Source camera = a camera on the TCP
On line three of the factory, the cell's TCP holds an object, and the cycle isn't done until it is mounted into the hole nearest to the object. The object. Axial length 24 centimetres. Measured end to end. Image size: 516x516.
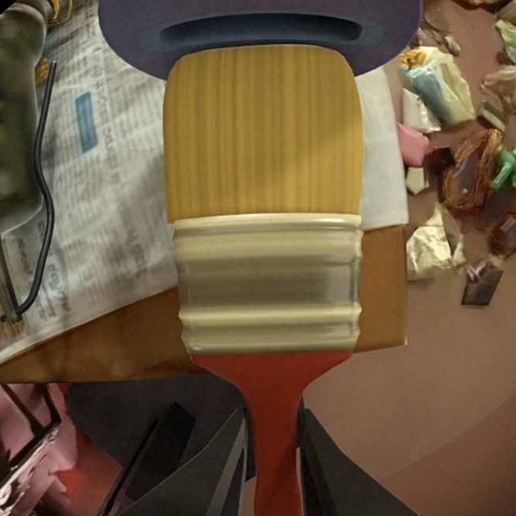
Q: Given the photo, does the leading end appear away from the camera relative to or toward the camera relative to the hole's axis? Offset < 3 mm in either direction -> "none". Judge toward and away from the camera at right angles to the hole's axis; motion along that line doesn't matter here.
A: away
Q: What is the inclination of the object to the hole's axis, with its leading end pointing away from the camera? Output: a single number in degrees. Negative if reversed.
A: -1
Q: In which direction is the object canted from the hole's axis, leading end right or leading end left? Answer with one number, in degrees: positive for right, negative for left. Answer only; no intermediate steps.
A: 0
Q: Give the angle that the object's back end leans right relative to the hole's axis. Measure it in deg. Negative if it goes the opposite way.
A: 0
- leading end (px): (260,46)
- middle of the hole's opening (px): (259,27)
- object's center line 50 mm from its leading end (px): (261,182)
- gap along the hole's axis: 2 mm
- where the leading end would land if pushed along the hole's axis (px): (260,42)
